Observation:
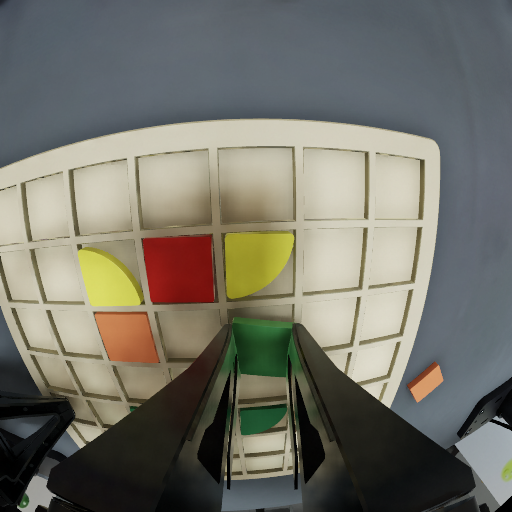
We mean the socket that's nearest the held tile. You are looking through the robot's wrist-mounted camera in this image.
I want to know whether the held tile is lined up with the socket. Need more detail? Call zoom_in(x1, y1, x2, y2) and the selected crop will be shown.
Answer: zoom_in(190, 280, 320, 410)
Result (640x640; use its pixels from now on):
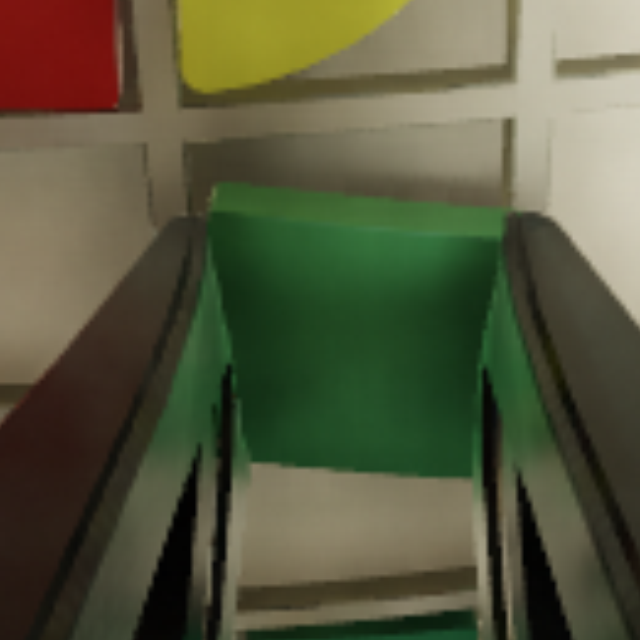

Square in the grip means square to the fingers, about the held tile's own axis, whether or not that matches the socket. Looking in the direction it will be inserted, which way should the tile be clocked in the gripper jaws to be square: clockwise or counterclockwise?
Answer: Counterclockwise

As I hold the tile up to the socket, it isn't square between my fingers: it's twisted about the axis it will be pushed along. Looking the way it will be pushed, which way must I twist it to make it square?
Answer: Counterclockwise

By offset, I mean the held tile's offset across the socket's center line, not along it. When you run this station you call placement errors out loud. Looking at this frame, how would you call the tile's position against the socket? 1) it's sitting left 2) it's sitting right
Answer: 1

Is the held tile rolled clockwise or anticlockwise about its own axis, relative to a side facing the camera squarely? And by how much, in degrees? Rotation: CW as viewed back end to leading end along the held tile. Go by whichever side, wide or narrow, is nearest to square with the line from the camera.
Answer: 7 degrees clockwise

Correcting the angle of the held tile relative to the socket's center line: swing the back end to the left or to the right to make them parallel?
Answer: Right

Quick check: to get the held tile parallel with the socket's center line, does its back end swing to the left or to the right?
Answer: Right

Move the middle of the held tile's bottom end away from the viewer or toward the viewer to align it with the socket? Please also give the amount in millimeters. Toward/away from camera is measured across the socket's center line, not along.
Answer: 3.2 mm toward

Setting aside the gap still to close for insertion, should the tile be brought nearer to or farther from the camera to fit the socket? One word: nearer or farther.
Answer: nearer

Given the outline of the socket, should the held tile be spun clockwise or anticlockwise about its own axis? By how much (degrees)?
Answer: 8 degrees anticlockwise

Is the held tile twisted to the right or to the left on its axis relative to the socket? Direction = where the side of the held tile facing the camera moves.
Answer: Right
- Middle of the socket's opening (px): (354, 269)
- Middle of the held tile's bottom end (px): (355, 323)
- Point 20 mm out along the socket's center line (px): (387, 423)
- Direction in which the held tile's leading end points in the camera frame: [0.02, -0.26, 0.96]
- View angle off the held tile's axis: 36 degrees
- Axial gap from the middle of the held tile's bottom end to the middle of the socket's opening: 3.3 mm
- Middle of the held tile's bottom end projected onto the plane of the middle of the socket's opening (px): (351, 301)
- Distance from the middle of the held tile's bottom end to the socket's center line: 3.3 mm
